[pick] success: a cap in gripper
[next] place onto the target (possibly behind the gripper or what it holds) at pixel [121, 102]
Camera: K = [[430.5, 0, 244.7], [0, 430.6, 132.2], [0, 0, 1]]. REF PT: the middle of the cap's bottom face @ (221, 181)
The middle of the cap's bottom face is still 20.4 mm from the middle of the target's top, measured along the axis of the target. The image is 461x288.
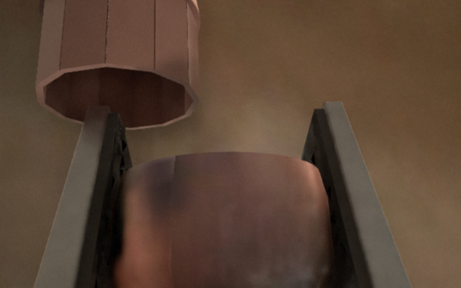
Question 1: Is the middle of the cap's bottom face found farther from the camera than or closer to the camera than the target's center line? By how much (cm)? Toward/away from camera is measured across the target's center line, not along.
Closer, 0.78 cm
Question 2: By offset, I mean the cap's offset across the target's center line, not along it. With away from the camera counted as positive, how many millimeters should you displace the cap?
7.8 mm
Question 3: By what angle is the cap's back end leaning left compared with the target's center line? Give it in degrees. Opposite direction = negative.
1
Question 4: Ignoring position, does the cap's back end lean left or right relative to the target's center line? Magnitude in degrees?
Left, 1°
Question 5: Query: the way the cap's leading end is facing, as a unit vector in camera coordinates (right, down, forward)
[-0.04, -0.94, 0.34]
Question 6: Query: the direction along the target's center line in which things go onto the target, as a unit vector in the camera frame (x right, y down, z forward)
[-0.07, -0.94, 0.34]
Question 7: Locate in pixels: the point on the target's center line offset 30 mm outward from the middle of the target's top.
(116, 240)
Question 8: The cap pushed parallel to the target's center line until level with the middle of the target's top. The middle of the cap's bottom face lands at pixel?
(216, 87)
